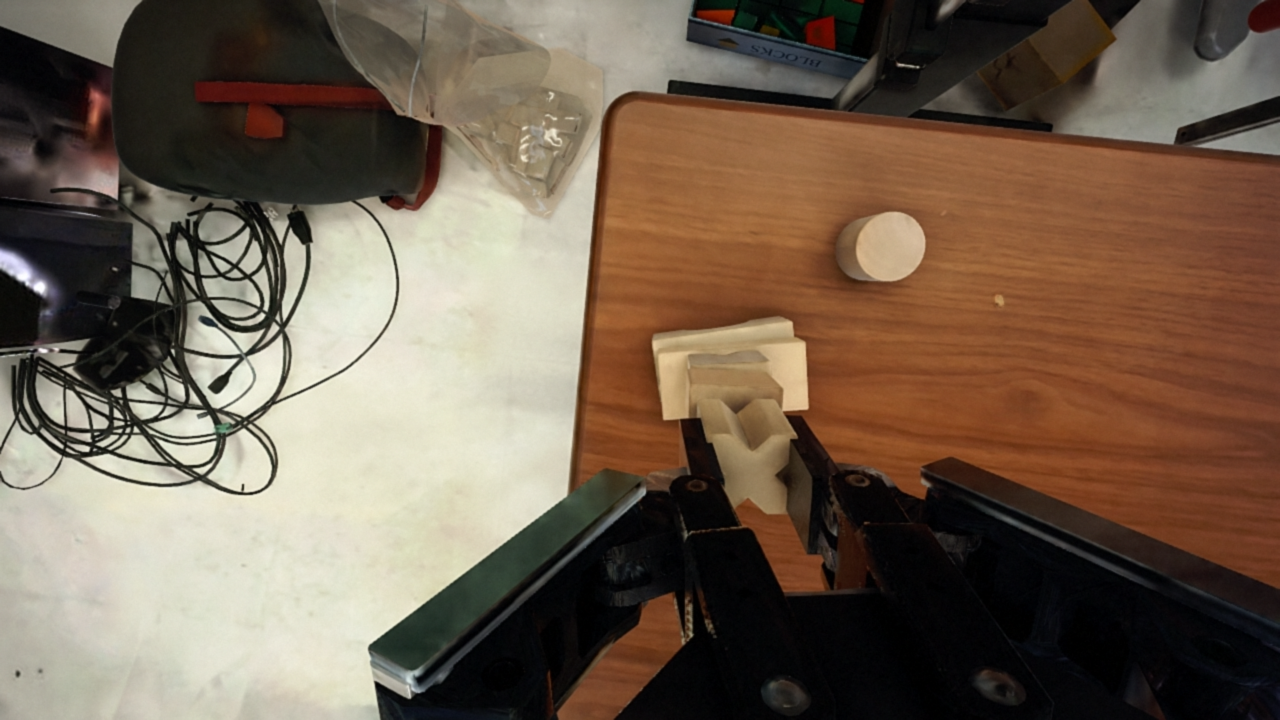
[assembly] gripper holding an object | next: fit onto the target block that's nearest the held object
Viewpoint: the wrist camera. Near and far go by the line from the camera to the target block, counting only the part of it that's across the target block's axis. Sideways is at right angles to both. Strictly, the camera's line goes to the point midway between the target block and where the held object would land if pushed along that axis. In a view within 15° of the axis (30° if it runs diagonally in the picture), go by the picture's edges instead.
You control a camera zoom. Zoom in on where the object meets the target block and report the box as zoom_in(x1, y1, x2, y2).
zoom_in(630, 340, 830, 540)
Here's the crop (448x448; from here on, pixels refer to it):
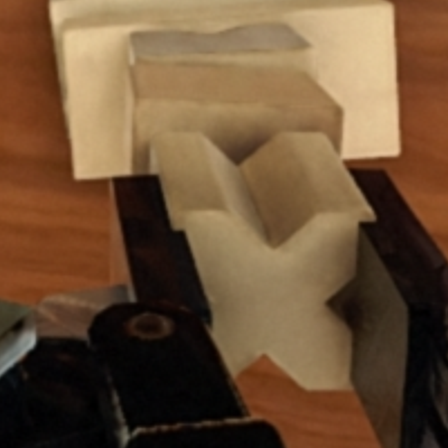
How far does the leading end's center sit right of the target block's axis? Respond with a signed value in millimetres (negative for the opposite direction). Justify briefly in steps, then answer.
Leading end at x=233, y=212, target block at x=234, y=203
Gap along the axis ≈ 4.2 mm
Pushed straight on, it lands at x=230, y=204
Its miss has a component of 3.6 px left
Scale that way ≈ 7.22 px/mm
Offset = 3.6 / 7.22 = 0.5 mm
Answer: -0.5
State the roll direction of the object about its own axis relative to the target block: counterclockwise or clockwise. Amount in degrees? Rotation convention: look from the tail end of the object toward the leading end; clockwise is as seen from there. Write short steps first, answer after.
Across its leading end, its midline runs from x=147, y=212 to x=320, y=212
Matched to the target block, that would run from x=147, y=210 to x=320, y=214
So it's rolled about 1° counterclockwise
Answer: Counterclockwise, 1°
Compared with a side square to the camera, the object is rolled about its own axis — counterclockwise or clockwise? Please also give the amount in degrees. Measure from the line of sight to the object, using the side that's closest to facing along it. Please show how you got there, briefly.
Across its leading end, its midline runs from x=147, y=212 to x=320, y=212
Square to the camera, that would run from x=152, y=242 to x=316, y=182
So it's rolled about 23° clockwise
Answer: Clockwise, 23°
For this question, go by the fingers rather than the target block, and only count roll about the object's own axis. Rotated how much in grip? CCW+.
-2°
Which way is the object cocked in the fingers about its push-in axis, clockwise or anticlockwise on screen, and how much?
clockwise, 2°
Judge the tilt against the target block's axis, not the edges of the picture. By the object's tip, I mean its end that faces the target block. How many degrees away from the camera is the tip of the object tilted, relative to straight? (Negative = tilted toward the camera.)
-10°
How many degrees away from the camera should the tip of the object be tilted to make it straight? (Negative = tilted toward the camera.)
10°
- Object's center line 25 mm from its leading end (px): x=268, y=302
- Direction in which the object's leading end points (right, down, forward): [-0.01, -0.30, 0.95]
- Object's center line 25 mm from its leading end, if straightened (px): x=258, y=270
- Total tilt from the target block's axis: 10°
